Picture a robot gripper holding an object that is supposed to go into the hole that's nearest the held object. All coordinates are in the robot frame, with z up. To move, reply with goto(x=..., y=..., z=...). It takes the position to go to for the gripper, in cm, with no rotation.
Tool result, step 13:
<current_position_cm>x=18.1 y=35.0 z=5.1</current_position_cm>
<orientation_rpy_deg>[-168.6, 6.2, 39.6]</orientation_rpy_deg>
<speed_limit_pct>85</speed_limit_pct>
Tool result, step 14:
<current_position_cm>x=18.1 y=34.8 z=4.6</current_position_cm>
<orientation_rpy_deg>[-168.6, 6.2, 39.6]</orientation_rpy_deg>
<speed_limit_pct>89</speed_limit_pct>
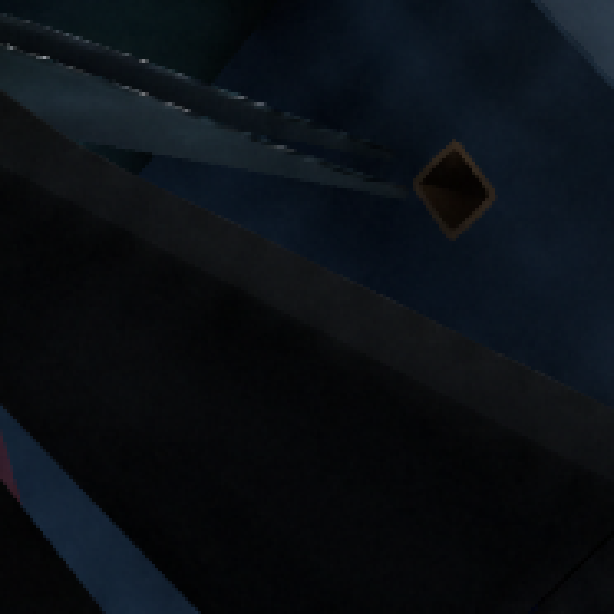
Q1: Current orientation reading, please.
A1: [-168.6, 6.2, 39.6]
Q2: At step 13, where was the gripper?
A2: x=18.1 y=35.0 z=5.1
